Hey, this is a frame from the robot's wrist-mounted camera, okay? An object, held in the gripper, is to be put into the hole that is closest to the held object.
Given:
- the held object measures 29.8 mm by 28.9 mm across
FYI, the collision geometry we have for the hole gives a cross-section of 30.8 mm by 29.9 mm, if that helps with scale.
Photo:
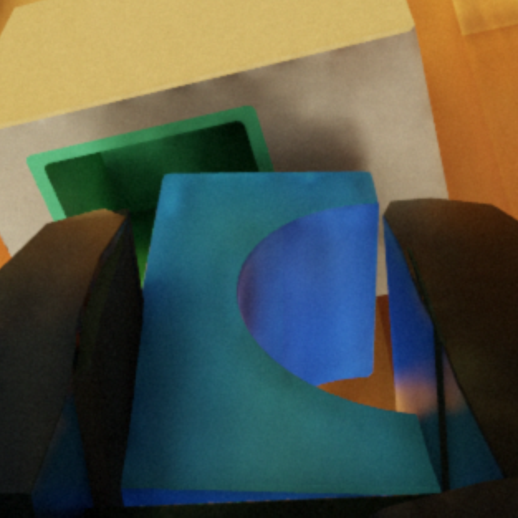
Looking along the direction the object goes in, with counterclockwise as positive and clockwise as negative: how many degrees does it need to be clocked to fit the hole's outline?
14°
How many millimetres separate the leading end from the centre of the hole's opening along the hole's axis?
4 mm
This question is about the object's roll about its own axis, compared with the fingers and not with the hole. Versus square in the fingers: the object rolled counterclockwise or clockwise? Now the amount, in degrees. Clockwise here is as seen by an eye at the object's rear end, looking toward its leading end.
5° clockwise
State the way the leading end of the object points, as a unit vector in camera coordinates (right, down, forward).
[0.09, -0.40, 0.91]
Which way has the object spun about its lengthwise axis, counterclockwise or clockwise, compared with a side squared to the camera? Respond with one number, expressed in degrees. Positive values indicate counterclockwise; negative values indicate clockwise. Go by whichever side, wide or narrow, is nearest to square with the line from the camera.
-1
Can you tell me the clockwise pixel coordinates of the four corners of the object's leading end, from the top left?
(162, 171), (372, 168), (366, 337), (173, 335)
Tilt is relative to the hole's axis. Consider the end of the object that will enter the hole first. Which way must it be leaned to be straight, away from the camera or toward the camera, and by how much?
Toward the camera, 8°
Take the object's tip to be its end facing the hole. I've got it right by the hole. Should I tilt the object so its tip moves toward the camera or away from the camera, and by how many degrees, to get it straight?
Tip toward the camera, 8°
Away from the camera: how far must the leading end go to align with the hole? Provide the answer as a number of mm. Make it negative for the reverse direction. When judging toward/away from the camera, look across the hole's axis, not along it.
-2
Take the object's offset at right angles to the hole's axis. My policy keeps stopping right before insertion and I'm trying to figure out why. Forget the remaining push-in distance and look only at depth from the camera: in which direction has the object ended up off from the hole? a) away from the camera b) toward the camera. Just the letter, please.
a
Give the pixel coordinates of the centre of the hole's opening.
(170, 221)
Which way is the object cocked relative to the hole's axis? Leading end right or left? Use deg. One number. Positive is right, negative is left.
1
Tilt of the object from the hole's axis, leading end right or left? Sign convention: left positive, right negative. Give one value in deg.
-1
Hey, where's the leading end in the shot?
(267, 256)
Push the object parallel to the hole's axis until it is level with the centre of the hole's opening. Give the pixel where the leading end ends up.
(266, 238)
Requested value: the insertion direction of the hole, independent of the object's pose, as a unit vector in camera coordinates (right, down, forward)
[0.08, -0.53, 0.85]
